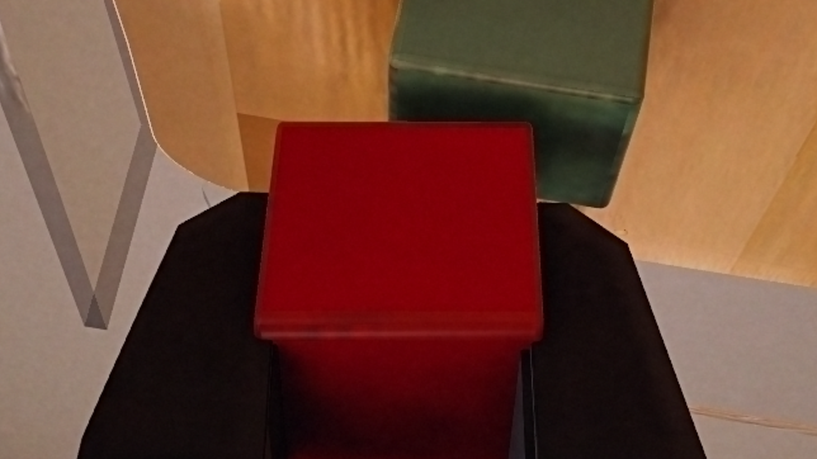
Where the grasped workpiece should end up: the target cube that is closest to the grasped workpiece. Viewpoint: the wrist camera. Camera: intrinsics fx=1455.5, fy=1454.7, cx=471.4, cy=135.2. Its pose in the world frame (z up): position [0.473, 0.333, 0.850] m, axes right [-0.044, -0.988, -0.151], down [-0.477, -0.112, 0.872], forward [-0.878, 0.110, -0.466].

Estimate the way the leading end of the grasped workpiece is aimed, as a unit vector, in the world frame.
[-0.26, 0.17, -0.95]

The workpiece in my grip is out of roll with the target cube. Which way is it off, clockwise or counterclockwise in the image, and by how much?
Counterclockwise, by 3°.

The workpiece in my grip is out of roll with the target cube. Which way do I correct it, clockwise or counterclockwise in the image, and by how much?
Clockwise, by 3°.

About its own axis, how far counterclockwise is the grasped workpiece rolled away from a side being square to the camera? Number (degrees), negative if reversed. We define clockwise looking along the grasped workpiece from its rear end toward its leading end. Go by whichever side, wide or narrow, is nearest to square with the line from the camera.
2

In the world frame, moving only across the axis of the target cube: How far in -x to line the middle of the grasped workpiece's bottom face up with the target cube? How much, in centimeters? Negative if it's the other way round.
0.14

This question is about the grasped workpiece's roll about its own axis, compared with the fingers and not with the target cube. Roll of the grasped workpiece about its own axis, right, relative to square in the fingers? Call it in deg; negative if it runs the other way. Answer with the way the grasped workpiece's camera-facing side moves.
-1

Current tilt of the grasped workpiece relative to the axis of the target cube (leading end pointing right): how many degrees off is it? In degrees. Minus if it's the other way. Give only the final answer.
-8

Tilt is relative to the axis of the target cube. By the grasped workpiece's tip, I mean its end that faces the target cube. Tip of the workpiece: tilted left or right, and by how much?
Left by 8°

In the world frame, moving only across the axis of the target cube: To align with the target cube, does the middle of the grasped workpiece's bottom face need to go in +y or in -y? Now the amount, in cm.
-y, 1.03 cm

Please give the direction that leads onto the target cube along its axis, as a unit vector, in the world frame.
[0.00, 0.00, -1.00]

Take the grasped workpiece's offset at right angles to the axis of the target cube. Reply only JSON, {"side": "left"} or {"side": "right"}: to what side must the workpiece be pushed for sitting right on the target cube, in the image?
{"side": "right"}

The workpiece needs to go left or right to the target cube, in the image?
Right

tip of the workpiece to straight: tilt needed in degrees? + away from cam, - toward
-16°

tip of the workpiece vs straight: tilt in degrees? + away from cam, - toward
+16°

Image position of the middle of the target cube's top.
(505, 142)

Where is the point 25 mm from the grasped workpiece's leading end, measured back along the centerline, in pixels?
(402, 381)

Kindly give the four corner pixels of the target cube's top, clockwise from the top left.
(384, 59), (645, 100), (609, 214), (385, 178)

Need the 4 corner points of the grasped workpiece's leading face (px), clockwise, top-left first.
(276, 114), (532, 115), (520, 281), (295, 281)

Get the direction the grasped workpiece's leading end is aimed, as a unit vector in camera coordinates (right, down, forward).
[-0.01, -0.72, 0.69]

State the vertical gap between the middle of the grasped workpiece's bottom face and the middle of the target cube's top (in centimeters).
1.03 cm

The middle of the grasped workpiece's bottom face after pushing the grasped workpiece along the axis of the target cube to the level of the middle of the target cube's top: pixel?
(421, 127)

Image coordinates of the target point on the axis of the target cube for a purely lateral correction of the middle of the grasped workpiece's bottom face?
(492, 218)
